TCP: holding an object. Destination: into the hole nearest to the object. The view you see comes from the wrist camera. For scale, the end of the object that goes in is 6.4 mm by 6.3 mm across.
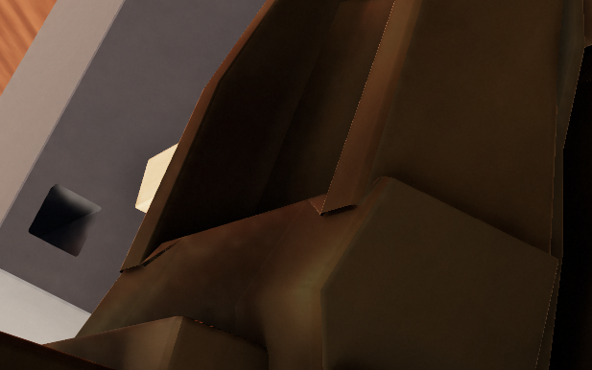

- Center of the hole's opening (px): (65, 219)
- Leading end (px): (166, 193)
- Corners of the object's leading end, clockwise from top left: (147, 158), (197, 178), (184, 227), (132, 209)
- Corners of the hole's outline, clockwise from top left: (54, 181), (102, 207), (77, 257), (27, 232)
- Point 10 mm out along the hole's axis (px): (96, 205)
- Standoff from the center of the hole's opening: 26.8 mm
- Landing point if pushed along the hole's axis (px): (74, 233)

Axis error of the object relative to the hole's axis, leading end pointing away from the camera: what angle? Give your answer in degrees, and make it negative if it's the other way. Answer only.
-2

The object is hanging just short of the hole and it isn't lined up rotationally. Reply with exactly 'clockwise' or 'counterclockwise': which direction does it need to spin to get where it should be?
clockwise

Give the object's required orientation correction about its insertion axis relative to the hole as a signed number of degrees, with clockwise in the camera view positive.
9°
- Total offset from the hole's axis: 2.1 mm
